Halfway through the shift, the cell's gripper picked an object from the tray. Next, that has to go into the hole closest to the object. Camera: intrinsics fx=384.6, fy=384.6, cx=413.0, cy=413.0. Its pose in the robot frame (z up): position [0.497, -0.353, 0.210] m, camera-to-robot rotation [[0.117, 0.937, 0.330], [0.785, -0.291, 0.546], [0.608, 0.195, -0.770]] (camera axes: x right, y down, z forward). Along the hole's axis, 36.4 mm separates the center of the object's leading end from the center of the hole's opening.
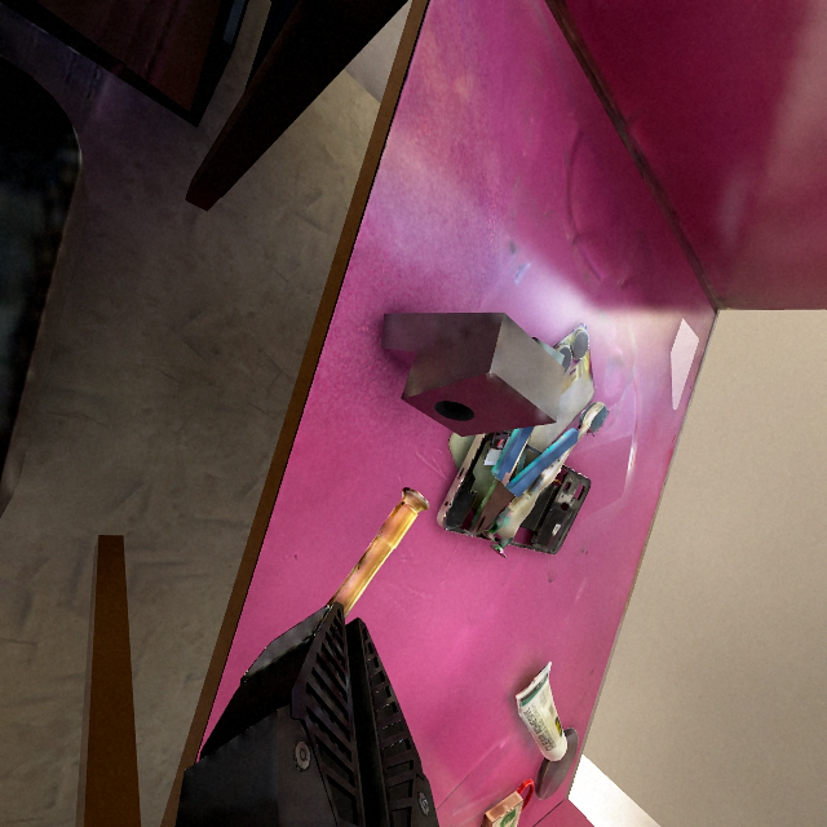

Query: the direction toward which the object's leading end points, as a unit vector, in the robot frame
[-0.45, 0.88, -0.13]
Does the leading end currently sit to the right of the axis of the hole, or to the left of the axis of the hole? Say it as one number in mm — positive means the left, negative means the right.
5.1
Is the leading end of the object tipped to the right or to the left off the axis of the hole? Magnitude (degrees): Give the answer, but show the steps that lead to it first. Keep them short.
Leading end at (417, 495)
30 mm back along its center line: (373, 557)
If it were straight, that would be at (396, 569)
The difference has a component of 24.5 px to the left
At about 2.6 px/mm, that's 24.5 / 2.6 = 9.4 mm
Its rear end leans asin(9.4 / 30) = 18° that way, so its leading end points to the right
Answer: 18° right
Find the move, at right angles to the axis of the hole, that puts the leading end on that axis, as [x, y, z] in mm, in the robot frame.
[-5.7, -0.8, 10.8]
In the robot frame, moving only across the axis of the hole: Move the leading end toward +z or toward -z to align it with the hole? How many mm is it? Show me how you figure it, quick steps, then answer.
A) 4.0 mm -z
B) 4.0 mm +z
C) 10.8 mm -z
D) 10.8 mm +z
Move to the right ≈ 5.1 mm, along [0.34, 0.63, 0.70]
Move further from the camera ≈ -11.1 mm, along [0.67, 0.36, -0.65]
z: 5.1 × 0.7 + -11.1 × -0.65 = 10.8 mm
Answer: D
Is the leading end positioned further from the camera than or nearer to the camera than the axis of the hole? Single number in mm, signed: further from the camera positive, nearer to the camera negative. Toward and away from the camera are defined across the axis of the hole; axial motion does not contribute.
11.1
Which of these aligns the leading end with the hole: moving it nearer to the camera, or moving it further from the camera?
nearer
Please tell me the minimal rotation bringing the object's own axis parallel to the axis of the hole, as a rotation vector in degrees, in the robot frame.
[-10, -3, 16]
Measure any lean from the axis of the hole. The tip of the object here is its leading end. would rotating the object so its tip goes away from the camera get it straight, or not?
no
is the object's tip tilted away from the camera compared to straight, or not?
yes
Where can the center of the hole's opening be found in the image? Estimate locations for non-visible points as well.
(454, 411)
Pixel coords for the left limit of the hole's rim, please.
(433, 405)
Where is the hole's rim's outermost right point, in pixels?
(474, 417)
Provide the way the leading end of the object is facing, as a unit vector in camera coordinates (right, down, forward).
[0.56, -0.70, 0.43]
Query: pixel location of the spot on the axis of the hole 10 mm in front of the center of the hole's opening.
(448, 432)
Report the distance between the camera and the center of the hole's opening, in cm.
16.4 cm
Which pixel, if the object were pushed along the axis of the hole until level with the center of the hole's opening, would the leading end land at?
(440, 418)
